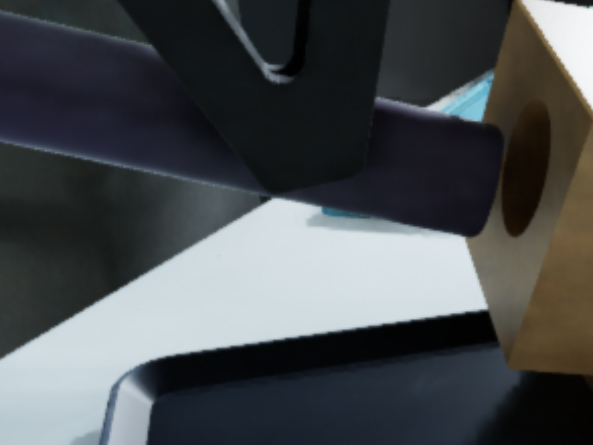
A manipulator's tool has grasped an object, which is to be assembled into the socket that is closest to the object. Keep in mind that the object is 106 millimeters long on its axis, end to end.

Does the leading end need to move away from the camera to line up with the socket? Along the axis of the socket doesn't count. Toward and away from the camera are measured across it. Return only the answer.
no

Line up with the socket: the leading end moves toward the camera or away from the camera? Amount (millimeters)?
toward, 3 mm

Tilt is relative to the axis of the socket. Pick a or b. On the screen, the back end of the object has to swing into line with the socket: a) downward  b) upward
a

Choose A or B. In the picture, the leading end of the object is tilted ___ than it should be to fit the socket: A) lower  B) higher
A

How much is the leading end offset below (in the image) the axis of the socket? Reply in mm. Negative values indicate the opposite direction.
3

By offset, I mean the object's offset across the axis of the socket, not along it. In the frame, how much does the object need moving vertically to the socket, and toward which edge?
3 mm, toward the top edge

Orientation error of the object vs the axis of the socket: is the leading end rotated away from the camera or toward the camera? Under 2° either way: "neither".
toward

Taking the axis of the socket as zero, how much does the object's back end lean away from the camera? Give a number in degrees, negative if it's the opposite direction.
6
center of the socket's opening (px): (524, 170)
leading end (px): (488, 184)
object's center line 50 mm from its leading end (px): (163, 115)
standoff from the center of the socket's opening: 5 mm
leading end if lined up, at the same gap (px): (496, 166)
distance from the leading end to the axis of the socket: 4 mm
